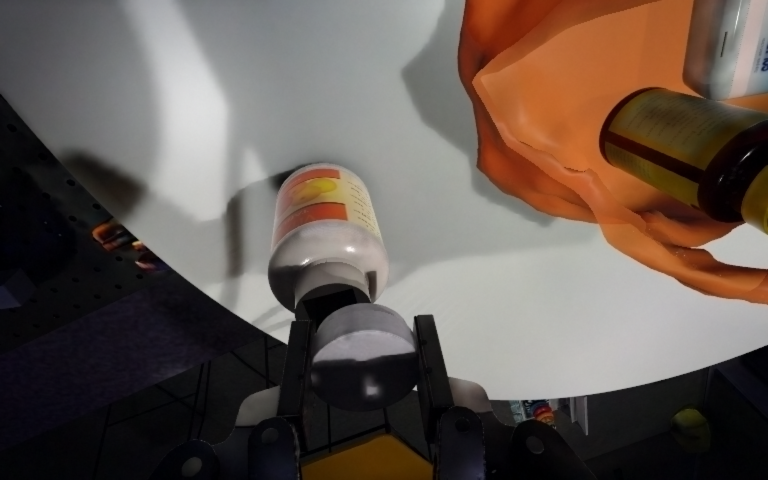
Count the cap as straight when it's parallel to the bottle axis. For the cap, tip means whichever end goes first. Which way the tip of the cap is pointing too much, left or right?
It points too much to the right.
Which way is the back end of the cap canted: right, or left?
It's canted left.
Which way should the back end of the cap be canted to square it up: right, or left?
It should be canted right.
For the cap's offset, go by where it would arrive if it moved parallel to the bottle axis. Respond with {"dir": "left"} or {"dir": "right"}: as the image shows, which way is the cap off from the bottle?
{"dir": "right"}
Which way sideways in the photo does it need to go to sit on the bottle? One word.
left
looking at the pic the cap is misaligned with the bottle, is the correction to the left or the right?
to the left
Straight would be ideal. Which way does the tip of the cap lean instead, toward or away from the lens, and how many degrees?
Away from the lens, 6.5°
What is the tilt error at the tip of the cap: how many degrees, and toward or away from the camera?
6.5° away from the camera
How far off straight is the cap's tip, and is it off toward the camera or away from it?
6.5°, away from the camera
